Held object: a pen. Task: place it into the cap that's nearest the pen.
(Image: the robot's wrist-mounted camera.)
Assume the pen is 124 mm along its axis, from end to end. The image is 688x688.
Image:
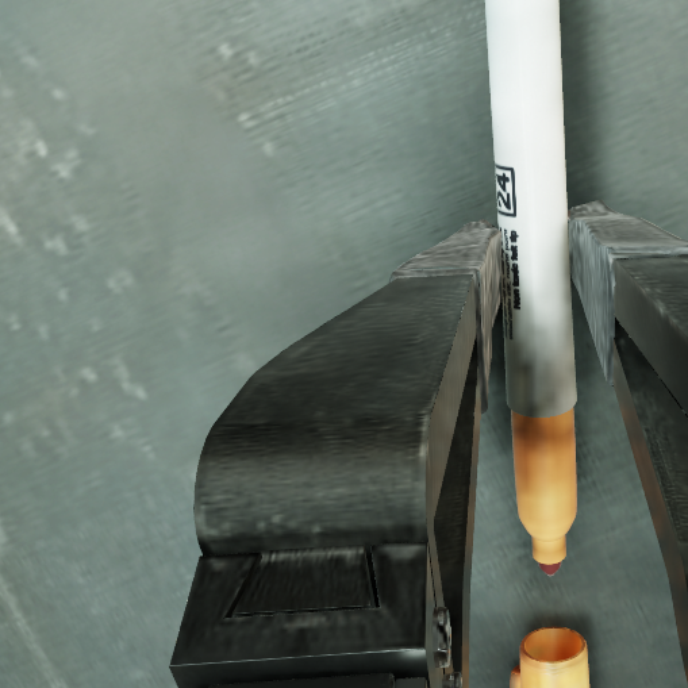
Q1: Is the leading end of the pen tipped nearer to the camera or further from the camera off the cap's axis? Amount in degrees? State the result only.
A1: Further, 9.7 degrees

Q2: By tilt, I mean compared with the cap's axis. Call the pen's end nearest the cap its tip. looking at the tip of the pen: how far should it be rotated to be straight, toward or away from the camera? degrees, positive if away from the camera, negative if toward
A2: -9.7°
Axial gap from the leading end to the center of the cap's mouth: 14.5 mm
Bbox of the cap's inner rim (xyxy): [524, 628, 581, 661]
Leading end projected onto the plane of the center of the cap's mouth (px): (553, 644)
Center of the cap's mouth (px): (553, 644)
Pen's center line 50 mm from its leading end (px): (538, 333)
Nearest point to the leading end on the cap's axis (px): (549, 574)
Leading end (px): (550, 575)
